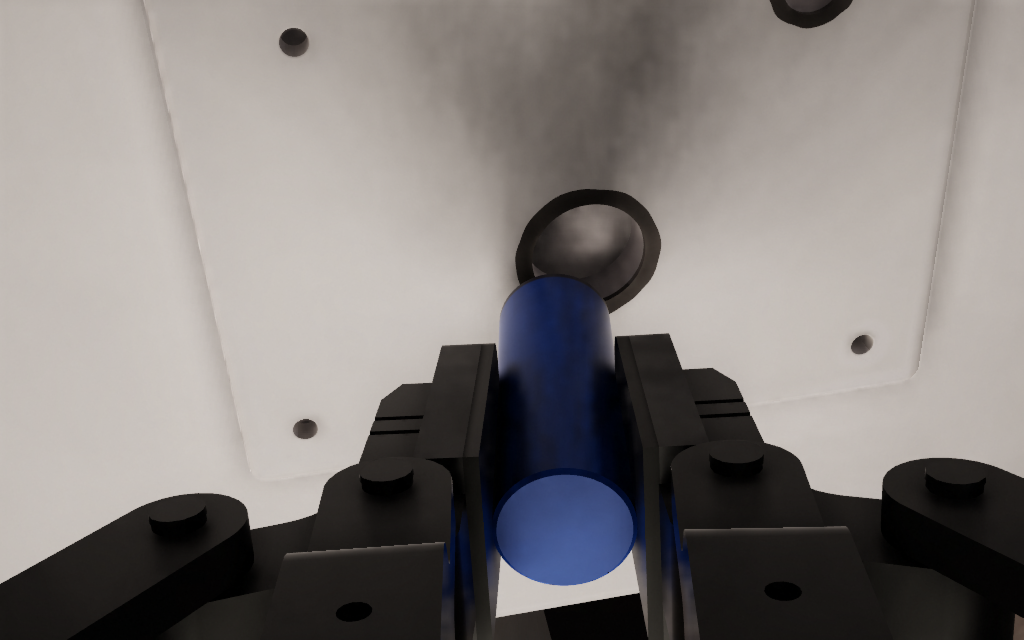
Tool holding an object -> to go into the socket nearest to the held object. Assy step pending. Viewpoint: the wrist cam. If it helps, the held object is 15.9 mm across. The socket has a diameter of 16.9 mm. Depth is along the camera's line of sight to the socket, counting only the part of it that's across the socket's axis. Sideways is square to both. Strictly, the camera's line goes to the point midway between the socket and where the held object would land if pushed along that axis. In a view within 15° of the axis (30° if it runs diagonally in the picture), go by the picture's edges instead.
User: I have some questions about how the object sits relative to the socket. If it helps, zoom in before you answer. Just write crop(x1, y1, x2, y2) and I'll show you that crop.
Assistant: crop(280, 110, 770, 600)
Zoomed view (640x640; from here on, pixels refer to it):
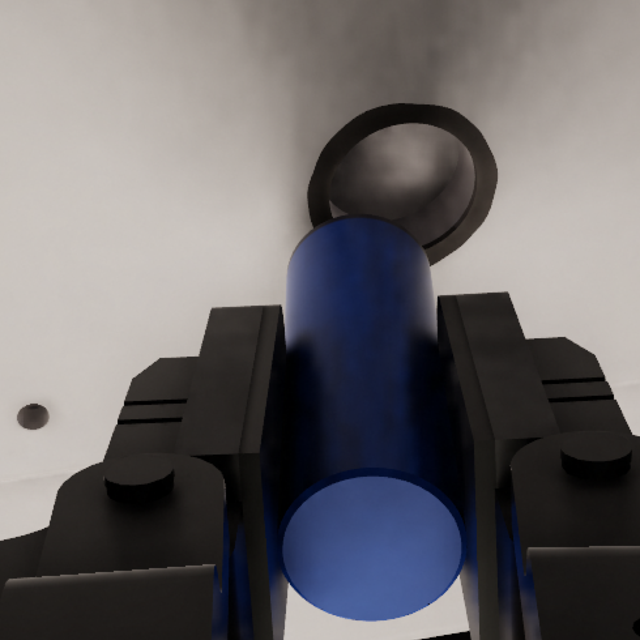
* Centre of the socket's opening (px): (403,191)
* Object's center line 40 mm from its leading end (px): (368,487)
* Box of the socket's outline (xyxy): [329, 123, 477, 254]
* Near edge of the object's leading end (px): (333,215)
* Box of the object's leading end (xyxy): [287, 212, 430, 338]
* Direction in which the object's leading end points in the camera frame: [0.01, -0.46, 0.89]
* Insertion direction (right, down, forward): [-0.17, -0.53, 0.83]
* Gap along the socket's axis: 7 mm
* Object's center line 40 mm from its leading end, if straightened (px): (449,513)
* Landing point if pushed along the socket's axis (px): (345,242)
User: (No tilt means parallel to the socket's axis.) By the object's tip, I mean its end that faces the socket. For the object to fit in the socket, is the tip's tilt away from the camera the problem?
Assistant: Yes
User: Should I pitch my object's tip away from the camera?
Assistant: No.
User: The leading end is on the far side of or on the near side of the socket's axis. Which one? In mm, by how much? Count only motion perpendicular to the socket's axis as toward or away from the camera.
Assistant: Far side, 3 mm
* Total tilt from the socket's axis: 12°
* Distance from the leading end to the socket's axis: 9 mm
